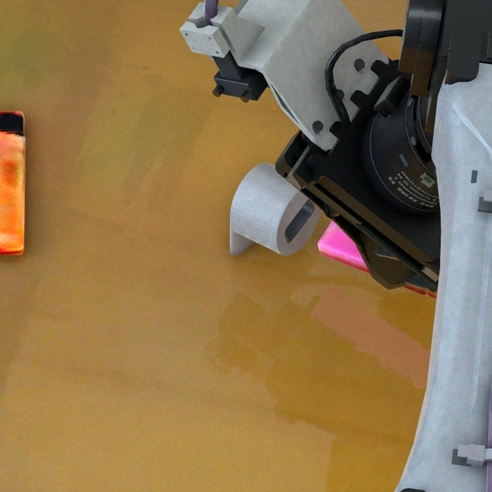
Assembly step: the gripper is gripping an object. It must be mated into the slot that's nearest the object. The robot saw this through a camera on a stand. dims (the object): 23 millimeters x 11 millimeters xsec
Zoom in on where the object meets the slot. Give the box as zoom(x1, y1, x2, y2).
zoom(260, 160, 380, 280)
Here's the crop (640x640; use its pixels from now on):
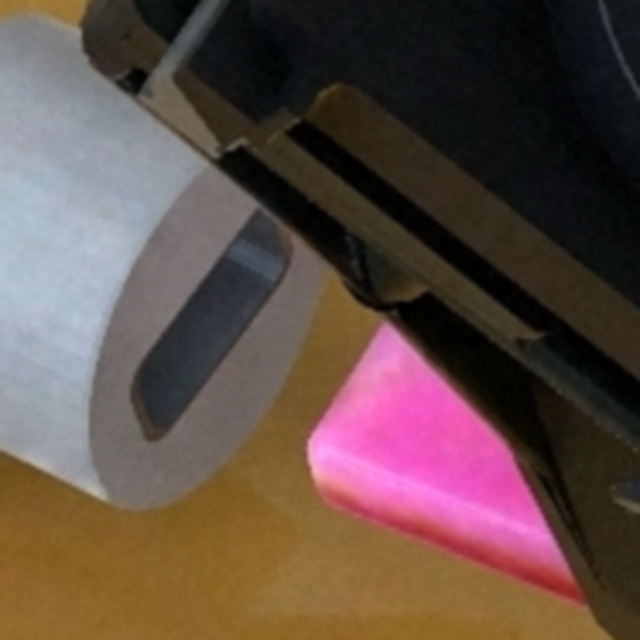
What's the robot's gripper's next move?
Swing the object's back end 3° down in the image and 4° towards the camera, pivoting on its leading end. Move the object 3.1 mm towards the camera. Then slide it straight in.
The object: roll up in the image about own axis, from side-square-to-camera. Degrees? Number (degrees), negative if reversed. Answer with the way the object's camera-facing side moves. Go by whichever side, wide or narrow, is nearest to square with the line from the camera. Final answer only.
27
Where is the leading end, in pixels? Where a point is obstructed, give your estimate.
(357, 388)
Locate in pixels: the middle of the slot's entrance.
(212, 321)
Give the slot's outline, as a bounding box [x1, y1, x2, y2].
[132, 200, 290, 441]
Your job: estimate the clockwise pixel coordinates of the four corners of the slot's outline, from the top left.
(266, 200), (290, 265), (157, 441), (132, 377)
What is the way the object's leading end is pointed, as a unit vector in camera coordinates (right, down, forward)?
[-0.84, -0.34, 0.42]
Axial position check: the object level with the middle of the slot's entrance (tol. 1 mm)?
No
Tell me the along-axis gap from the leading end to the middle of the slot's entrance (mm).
16.4
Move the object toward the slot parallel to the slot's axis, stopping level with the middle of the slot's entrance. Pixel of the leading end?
(225, 325)
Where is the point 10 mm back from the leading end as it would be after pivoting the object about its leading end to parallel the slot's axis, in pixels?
(439, 427)
